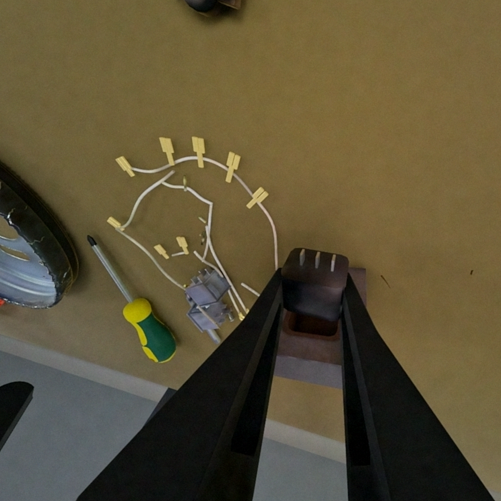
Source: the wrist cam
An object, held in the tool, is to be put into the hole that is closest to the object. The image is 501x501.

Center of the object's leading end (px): (314, 297)
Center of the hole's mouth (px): (314, 315)
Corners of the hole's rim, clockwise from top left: (295, 297), (340, 303), (336, 337), (286, 330)
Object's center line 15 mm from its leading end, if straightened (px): (312, 275)
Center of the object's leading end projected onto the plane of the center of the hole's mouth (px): (319, 339)

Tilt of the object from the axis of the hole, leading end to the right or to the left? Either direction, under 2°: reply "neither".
Left

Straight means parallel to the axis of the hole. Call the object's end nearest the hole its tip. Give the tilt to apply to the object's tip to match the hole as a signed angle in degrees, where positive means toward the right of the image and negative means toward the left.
+5.6°

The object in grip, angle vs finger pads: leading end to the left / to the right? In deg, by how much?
0.2° right

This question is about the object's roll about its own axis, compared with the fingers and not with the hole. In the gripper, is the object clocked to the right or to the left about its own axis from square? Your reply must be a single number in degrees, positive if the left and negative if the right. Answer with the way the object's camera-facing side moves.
10.5

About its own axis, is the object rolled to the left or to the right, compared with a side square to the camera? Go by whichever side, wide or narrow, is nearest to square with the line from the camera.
Left

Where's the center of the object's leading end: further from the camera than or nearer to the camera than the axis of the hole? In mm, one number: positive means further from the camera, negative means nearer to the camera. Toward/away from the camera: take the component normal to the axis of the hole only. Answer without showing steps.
-15.4

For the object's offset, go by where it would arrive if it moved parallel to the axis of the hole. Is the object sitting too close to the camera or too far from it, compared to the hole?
Too close
